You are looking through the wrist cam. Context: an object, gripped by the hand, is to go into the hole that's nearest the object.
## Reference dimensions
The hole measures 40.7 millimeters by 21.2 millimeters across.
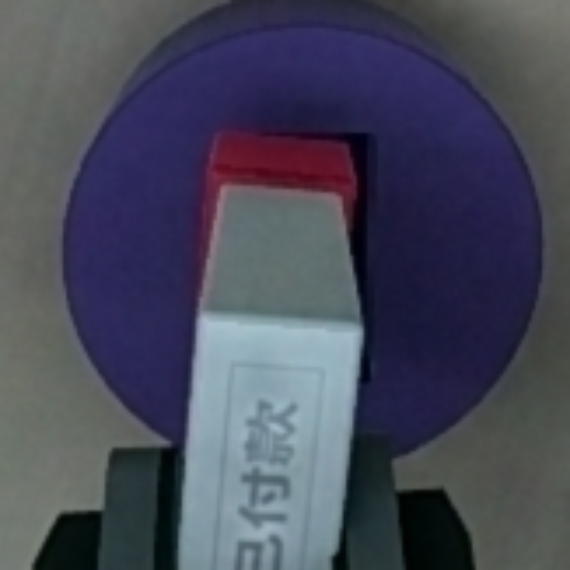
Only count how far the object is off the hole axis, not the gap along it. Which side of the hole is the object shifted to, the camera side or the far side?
The camera side, 4.8 mm.
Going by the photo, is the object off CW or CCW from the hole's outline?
It's off 6° CW.
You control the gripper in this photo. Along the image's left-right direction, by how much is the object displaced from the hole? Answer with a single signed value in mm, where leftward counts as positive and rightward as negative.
+5.3 mm
